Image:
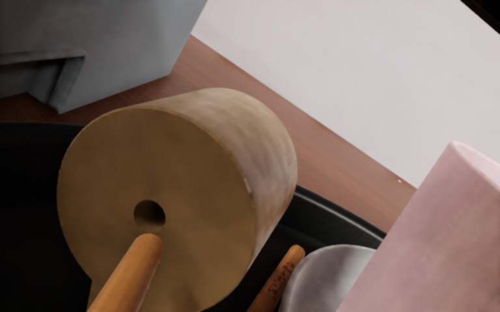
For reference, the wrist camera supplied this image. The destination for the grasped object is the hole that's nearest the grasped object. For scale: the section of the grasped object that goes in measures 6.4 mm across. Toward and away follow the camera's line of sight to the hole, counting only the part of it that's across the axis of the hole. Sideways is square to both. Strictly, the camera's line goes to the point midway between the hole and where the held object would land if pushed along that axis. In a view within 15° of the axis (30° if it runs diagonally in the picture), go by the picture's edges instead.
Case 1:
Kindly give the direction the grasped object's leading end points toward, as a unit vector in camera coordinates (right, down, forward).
[0.01, -0.22, 0.97]

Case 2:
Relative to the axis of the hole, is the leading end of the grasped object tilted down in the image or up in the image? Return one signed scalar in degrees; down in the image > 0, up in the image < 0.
-9.5

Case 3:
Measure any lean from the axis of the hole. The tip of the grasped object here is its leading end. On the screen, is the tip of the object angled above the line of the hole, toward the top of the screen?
Yes

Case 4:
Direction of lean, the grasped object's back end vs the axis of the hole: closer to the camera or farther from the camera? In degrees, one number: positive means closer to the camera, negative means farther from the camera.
+12.3

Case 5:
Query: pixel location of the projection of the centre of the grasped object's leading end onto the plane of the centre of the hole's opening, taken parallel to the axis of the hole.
[175, 223]

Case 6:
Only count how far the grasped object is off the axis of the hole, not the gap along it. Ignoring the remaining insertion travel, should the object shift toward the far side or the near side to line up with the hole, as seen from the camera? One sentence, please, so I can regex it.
It should shift toward the far side.

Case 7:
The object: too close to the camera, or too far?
Too close

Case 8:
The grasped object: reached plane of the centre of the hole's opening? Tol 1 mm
no

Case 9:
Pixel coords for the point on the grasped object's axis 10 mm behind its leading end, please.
[135, 270]

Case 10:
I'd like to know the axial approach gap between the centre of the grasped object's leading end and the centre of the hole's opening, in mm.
11.1

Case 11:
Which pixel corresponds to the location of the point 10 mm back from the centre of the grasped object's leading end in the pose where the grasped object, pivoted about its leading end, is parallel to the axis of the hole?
[120, 269]

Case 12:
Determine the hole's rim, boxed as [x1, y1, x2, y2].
[133, 199, 165, 233]

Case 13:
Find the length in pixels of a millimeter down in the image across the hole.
4.8

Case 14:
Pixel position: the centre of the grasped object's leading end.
[149, 245]

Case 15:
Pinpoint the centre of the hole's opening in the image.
[149, 216]

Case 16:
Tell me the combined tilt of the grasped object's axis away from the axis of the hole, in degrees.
15.5
